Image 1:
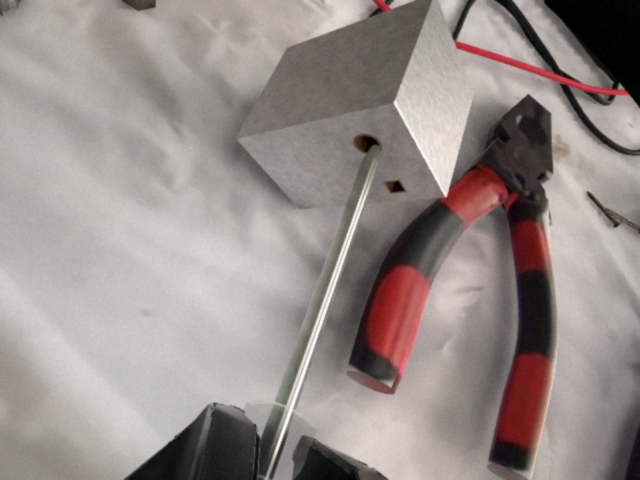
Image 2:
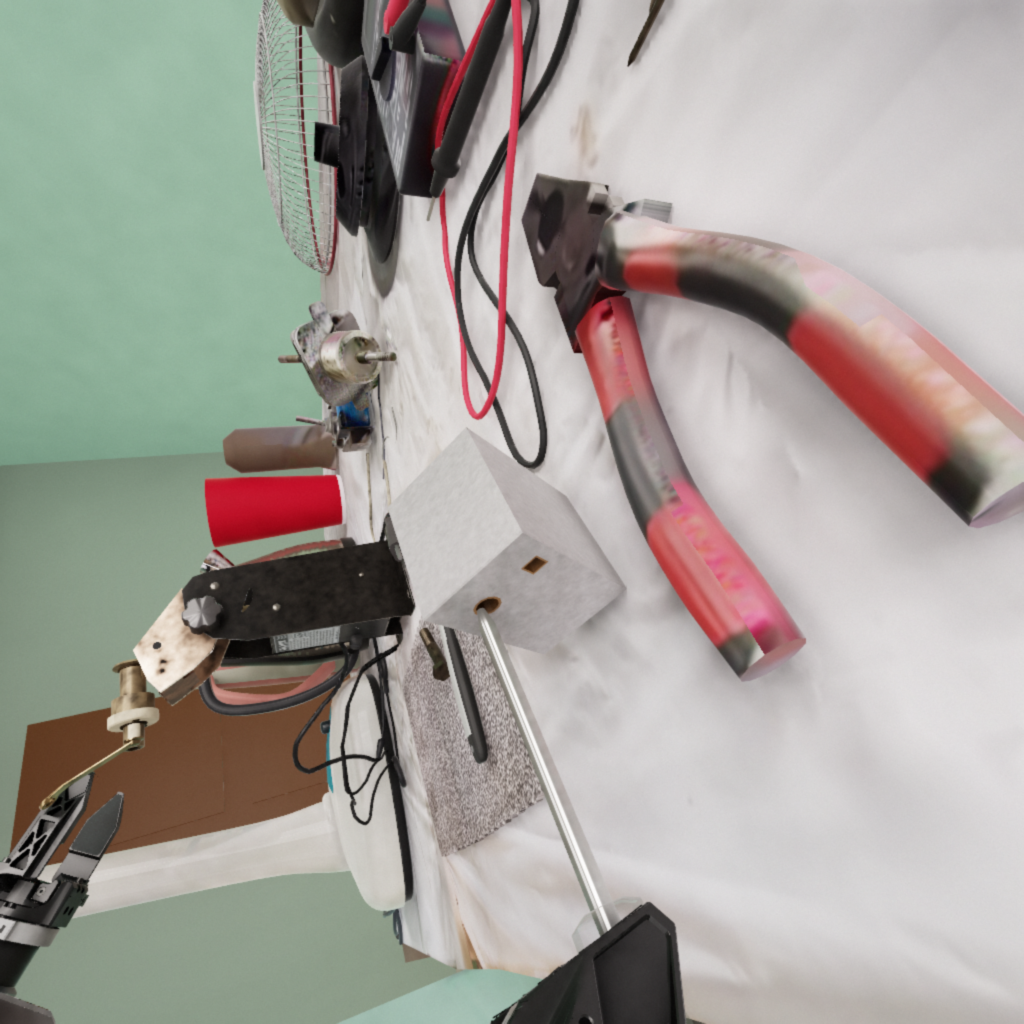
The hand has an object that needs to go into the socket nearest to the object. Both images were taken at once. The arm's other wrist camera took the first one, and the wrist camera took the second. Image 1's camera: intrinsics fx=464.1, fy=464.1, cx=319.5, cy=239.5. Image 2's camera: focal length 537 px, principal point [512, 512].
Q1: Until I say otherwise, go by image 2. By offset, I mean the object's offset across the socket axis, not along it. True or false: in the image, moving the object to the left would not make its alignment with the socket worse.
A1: False
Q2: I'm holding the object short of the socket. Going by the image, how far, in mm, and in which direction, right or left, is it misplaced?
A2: 2.3 mm, left
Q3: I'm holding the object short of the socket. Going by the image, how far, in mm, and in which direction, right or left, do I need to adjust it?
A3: 2.3 mm, right
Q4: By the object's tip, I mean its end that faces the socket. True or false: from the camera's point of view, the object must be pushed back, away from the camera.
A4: True
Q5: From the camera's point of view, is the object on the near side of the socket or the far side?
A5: The near side.
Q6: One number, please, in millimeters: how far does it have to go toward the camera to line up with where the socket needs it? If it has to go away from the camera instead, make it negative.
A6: -3.1 mm
